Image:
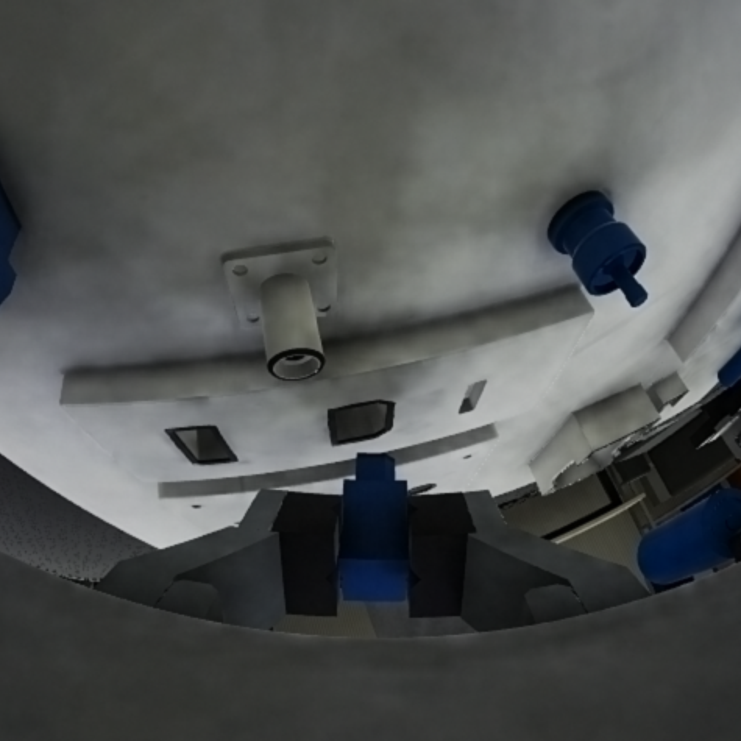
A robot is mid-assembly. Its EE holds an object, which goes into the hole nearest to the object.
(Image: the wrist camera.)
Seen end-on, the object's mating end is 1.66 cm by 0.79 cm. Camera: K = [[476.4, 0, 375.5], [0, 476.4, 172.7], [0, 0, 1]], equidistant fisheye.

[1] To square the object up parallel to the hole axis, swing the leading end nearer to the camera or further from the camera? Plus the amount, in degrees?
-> Nearer, 21 deg
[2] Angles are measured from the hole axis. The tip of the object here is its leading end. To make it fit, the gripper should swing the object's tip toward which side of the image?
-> Left
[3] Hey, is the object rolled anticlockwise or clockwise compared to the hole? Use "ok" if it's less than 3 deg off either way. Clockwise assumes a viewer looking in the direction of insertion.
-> ok
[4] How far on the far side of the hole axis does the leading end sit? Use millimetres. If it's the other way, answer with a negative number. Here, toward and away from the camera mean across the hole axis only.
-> 0.4
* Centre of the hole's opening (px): (361, 423)
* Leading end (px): (375, 475)
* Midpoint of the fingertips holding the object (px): (374, 522)
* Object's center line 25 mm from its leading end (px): (374, 575)
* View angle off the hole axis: 67 deg
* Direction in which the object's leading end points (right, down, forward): [0.01, -0.30, 0.96]
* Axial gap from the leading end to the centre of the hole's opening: 13.2 mm
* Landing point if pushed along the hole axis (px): (361, 424)
